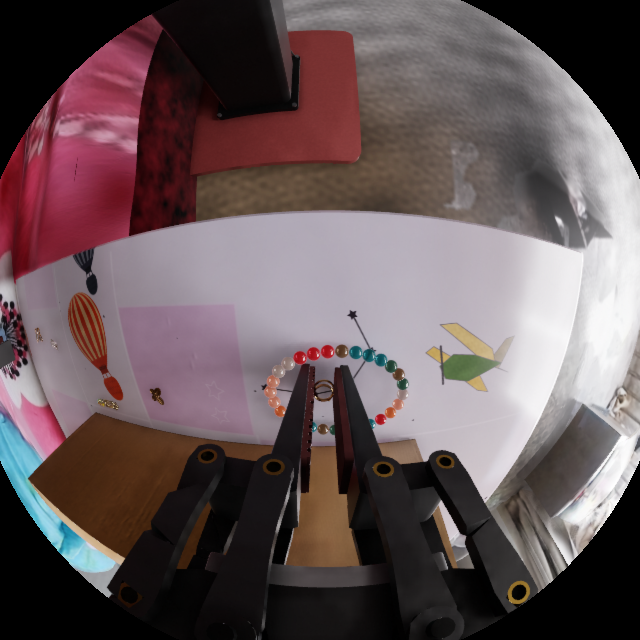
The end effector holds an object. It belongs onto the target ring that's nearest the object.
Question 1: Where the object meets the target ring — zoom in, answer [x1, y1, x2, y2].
[280, 340, 380, 440]
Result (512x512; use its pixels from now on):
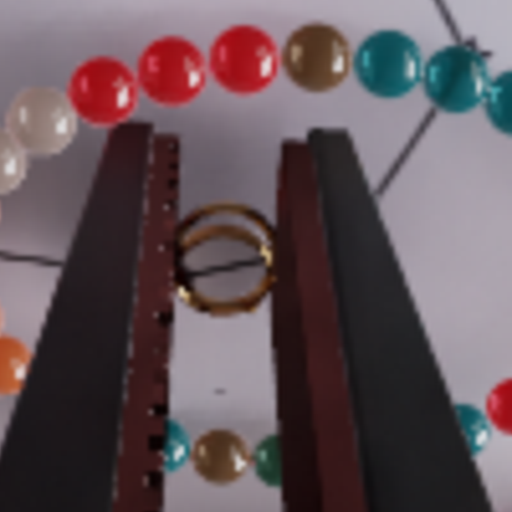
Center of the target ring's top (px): (224, 279)
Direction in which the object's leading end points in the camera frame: [-0.01, 0.10, 0.99]
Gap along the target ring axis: 4.9 mm
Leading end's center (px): (221, 255)
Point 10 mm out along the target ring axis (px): (225, 328)

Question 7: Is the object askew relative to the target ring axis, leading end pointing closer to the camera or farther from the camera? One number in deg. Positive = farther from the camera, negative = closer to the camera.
+22.1

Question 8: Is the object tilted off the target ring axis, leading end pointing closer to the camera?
No
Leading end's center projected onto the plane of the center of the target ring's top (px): (221, 233)

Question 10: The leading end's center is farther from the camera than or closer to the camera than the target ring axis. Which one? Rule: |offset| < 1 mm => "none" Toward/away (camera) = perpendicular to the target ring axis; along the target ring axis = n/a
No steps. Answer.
Closer

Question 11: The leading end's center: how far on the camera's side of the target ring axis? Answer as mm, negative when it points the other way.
+6.5
